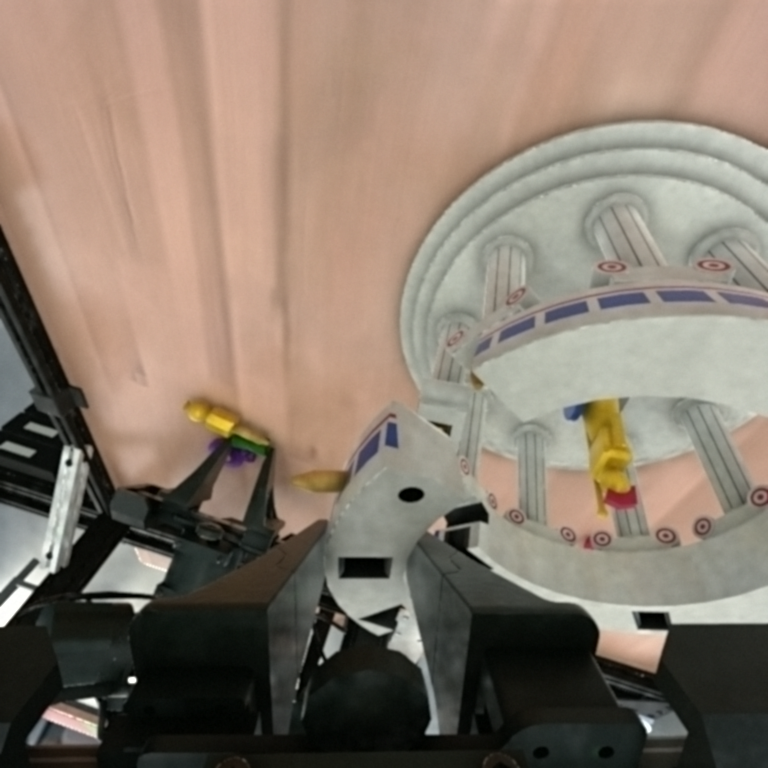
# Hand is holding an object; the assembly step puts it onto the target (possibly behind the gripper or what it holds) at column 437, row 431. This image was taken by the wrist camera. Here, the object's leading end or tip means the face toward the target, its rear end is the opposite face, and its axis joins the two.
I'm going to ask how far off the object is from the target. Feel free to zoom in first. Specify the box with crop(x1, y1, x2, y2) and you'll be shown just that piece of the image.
crop(280, 330, 560, 610)
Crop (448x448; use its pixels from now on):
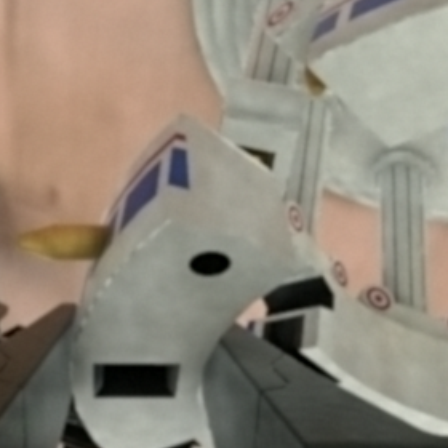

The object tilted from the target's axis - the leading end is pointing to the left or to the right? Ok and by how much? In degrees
Left, 15°

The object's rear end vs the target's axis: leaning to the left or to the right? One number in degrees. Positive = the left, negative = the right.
-15

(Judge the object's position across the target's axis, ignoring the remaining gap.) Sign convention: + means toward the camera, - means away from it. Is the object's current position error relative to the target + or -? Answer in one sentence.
The error is -.

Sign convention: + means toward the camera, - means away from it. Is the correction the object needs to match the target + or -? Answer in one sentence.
The correction is +.

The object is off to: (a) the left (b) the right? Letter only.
a

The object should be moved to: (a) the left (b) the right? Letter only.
b

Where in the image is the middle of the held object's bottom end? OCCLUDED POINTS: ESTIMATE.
x=169, y=276

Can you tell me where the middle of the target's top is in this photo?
x=252, y=163

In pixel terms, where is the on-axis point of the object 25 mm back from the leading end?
x=173, y=372

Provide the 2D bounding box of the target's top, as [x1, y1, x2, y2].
[210, 114, 300, 207]

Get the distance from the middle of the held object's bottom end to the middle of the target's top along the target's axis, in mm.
43.7 mm

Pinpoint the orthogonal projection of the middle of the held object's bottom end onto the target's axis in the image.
x=227, y=287

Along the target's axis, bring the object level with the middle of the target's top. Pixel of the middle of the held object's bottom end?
x=204, y=156

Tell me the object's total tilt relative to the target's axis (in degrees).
15°
